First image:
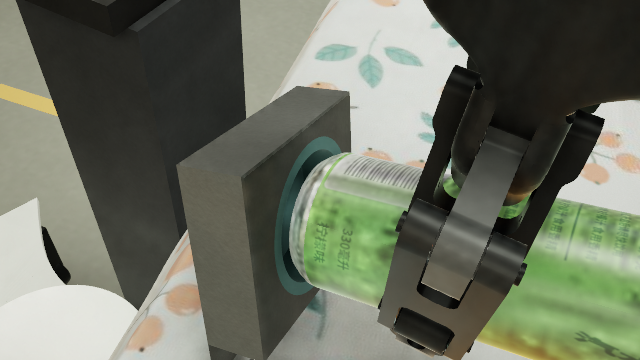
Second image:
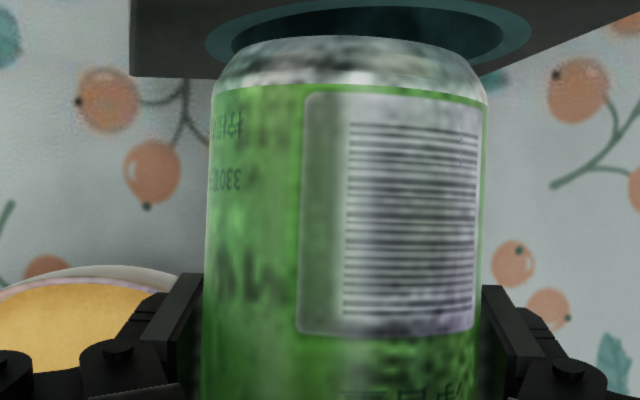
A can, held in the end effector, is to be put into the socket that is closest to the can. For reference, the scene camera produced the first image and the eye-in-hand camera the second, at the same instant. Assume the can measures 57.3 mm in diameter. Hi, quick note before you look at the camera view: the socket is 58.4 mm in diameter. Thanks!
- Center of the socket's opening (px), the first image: (314, 215)
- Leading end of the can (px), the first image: (318, 215)
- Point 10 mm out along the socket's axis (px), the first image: (335, 220)
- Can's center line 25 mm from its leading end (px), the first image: (372, 230)
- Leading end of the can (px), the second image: (350, 63)
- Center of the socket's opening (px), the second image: (365, 47)
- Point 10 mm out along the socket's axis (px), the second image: (366, 92)
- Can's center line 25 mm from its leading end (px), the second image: (345, 181)
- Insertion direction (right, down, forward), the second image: [-0.02, -1.00, 0.03]
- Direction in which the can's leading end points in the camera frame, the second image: [0.04, -1.00, 0.01]
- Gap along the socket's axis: 4.6 mm
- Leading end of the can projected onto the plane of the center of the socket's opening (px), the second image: (350, 41)
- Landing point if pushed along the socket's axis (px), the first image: (309, 213)
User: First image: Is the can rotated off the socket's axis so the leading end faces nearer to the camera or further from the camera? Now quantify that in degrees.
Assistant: 1.5 deg further
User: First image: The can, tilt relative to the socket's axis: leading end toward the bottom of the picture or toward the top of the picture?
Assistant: Up
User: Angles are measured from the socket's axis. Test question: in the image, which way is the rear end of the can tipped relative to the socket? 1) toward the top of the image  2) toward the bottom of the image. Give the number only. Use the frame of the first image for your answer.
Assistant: 2
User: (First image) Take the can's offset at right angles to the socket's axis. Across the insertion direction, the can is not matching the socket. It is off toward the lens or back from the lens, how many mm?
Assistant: Toward the lens, 6.3 mm.
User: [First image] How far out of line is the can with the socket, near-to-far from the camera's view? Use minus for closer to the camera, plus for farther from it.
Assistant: -6.3 mm
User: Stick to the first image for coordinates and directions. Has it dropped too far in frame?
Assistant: No
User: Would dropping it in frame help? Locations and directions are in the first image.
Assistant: Yes
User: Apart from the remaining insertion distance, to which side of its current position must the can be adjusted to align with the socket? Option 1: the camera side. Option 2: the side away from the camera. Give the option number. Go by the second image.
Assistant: 2
